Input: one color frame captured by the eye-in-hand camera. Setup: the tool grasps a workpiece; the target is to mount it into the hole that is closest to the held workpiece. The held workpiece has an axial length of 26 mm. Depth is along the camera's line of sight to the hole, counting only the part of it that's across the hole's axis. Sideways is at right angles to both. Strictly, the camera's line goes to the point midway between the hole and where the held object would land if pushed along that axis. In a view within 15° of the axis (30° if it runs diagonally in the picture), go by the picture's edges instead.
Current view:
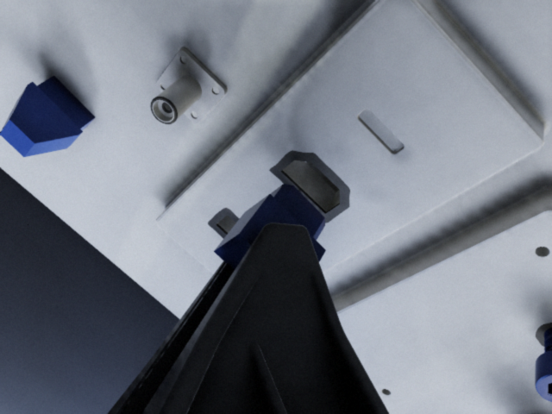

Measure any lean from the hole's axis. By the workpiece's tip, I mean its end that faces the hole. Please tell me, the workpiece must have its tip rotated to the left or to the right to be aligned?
To the left.

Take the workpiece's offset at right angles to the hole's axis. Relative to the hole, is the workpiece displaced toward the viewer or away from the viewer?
Away from the viewer

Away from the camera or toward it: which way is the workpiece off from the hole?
away

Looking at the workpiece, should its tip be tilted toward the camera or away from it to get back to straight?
away

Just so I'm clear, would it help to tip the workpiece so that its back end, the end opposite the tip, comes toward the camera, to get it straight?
Yes

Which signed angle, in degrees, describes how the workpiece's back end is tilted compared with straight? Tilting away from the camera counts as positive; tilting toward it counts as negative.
+4°
